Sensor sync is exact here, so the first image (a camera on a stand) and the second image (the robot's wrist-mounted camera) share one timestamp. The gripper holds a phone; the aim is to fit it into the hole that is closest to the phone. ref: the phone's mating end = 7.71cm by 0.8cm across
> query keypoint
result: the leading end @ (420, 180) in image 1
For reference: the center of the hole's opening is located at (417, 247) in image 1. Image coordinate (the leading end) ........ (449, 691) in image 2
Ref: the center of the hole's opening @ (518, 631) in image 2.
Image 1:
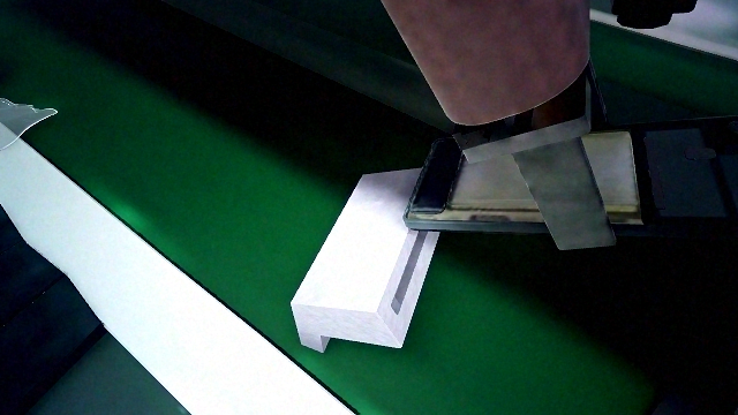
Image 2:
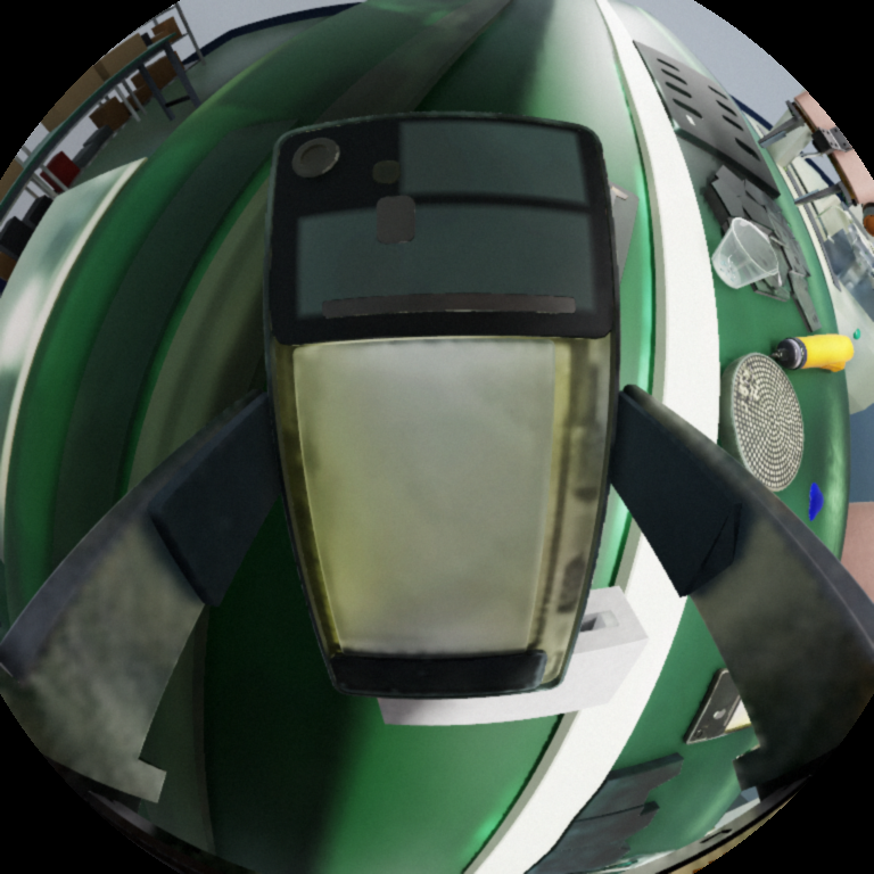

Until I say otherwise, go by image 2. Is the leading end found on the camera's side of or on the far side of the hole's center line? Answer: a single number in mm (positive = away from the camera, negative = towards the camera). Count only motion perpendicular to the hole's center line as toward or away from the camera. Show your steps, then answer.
Image 2: leading end at (449, 691), hole at (518, 631)
Image 1: leading end at (420, 180), hole at (417, 247)
Let g be the gap along the axis, d the offset away from image 2's camera, and s the offset to the right in image 2
s ≈ -21.4 mm
In image 2 it looks -26.1 mm out along the axis: 0.64 g + 0.77 d + 0.09 s = -26.1
In image 1 it looks 2.0 mm out along the axis: 0.9 g + 0.26 d - 0.36 s = 2.0
Solving: g = 3.6 mm, d = -34.4 mm
=> -34.4

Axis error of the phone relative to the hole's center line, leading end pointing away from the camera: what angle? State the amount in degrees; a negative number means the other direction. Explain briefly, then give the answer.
If it were straight, the phone would be seen about 29° from end-on
It's seen about 35° from end-on
Its tail end leans 35 - 29 = 6° away from the camera, so its leading end points towards the camera
=> -6

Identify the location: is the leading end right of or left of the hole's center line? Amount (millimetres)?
21.4 mm left

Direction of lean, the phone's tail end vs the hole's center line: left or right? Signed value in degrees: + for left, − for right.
3
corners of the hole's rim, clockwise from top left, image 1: (431, 198), (435, 207), (400, 305), (394, 296)
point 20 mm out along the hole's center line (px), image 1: (448, 247)
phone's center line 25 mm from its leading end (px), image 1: (460, 179)
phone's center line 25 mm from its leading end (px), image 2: (448, 645)
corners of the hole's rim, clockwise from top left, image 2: (422, 628), (600, 613), (607, 627), (422, 644)
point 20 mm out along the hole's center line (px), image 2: (525, 599)
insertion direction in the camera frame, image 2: [0.00, 0.94, 0.34]
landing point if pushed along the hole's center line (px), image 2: (448, 695)
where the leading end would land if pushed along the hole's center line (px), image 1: (414, 181)
